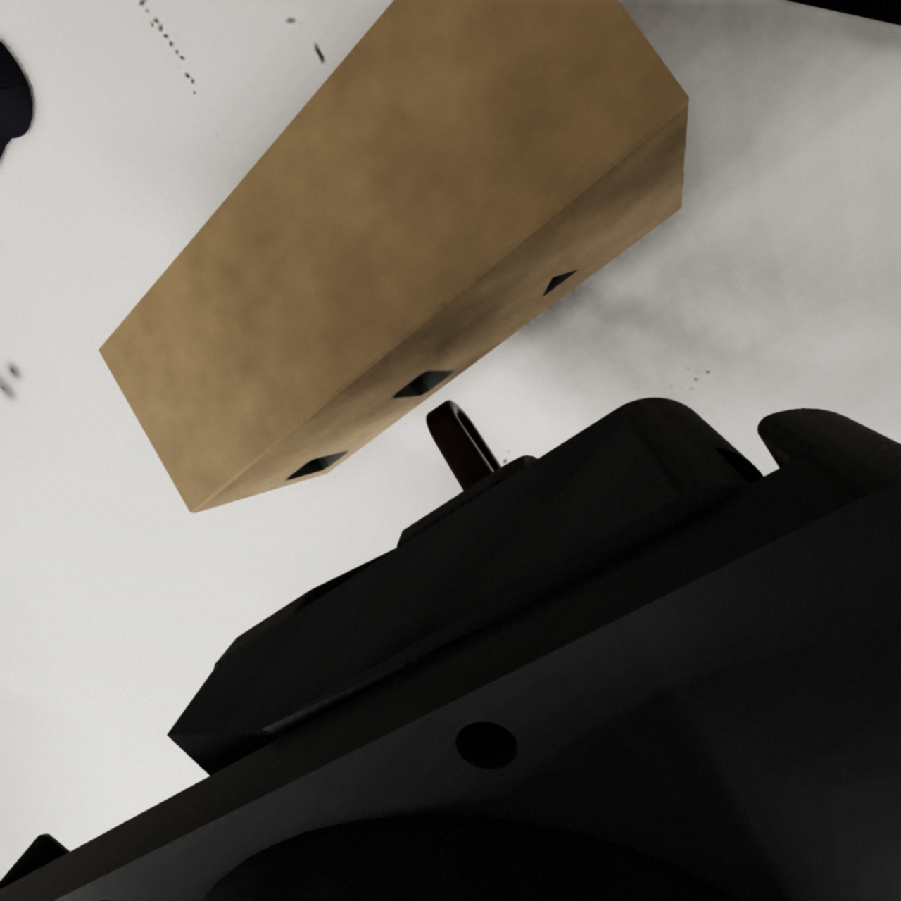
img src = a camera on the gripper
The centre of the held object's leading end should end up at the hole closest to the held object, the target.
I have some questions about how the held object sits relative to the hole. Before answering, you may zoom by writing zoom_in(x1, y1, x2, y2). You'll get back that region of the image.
zoom_in(350, 340, 510, 500)
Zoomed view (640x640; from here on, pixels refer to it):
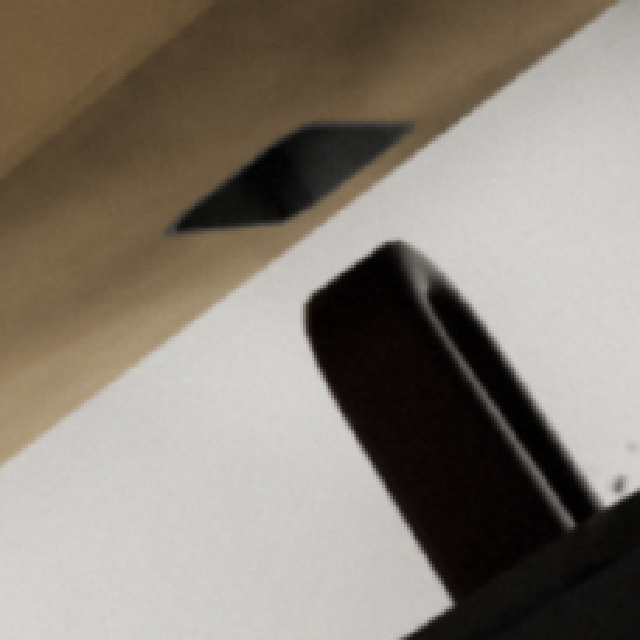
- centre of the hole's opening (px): [295, 177]
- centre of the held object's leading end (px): [353, 265]
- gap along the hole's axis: 6.5 mm

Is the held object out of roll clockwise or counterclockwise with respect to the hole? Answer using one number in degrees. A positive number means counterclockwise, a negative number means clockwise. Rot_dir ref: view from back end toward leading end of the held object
-8

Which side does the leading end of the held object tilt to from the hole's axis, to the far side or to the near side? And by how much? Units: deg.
far side, 1 degree

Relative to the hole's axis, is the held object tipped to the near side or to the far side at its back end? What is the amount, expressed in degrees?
near side, 1 degree

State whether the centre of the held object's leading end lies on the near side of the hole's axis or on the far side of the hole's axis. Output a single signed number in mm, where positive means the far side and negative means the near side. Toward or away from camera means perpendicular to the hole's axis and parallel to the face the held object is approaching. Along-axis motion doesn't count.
2.0

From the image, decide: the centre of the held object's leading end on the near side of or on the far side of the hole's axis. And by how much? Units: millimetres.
far side, 2.0 mm
